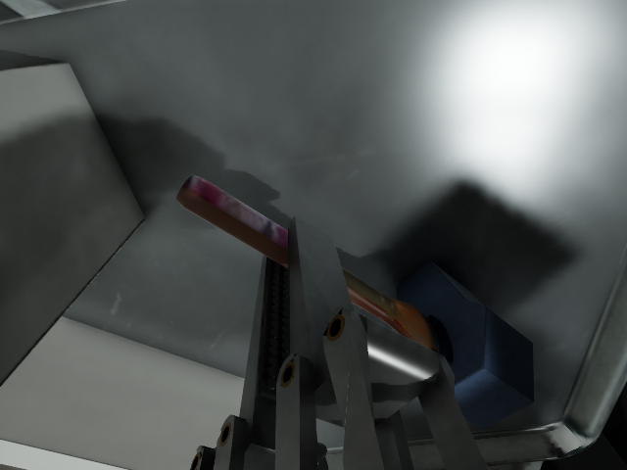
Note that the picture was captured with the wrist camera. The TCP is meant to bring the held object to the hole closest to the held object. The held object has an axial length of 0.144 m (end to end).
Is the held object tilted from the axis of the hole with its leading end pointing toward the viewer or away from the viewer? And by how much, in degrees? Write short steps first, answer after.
Leading end at (434, 338)
50 mm back along its center line: (360, 293)
If it were straight, that would be at (365, 292)
The difference has a component of 3.9 px away from the viewer
At about 1.13 px/mm, that's 3.9 / 1.13 = 3.5 mm
Its tail end leans asin(3.5 / 50) = 4° that way, so its leading end points toward the viewer
=> toward, 4 deg
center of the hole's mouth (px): (438, 339)
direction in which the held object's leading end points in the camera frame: [0.81, 0.51, 0.28]
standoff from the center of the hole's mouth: 3.0 mm
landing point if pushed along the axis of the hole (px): (437, 340)
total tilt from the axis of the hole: 5 deg
